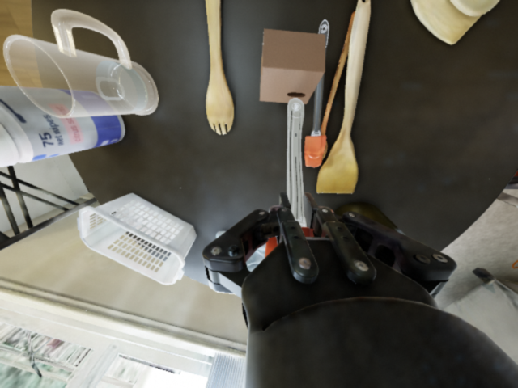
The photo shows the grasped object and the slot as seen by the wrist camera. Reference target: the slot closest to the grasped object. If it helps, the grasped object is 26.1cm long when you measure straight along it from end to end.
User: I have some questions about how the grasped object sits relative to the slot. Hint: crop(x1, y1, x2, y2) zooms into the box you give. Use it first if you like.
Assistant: crop(240, 80, 340, 180)
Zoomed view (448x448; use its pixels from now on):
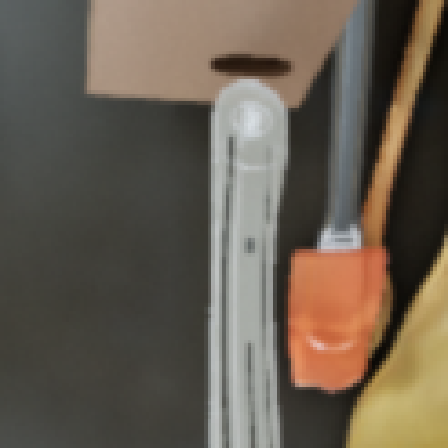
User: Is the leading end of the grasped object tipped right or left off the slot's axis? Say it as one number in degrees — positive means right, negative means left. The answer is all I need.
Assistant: 0
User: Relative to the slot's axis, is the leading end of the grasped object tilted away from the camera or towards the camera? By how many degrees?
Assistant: away, 14°
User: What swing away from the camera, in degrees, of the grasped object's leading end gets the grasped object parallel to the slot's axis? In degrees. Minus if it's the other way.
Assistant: -14
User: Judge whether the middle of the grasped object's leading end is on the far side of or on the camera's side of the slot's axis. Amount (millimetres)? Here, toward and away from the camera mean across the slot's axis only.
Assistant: far side, 0.8 mm
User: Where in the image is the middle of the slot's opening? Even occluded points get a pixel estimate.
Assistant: (251, 66)
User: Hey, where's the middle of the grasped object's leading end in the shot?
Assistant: (249, 85)
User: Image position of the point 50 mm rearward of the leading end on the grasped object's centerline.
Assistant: (247, 217)
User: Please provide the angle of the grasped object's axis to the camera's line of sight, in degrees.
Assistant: 41°
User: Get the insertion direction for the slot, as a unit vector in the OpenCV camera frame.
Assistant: [0.04, -1.00, 0.06]
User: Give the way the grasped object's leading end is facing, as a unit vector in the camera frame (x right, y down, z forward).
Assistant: [0.08, -0.95, 0.30]
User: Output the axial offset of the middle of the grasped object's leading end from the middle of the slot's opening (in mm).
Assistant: 5.8 mm
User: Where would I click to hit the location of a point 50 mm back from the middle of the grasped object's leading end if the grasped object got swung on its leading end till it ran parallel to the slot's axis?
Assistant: (245, 241)
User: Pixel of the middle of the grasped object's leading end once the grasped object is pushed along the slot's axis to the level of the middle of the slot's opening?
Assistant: (249, 68)
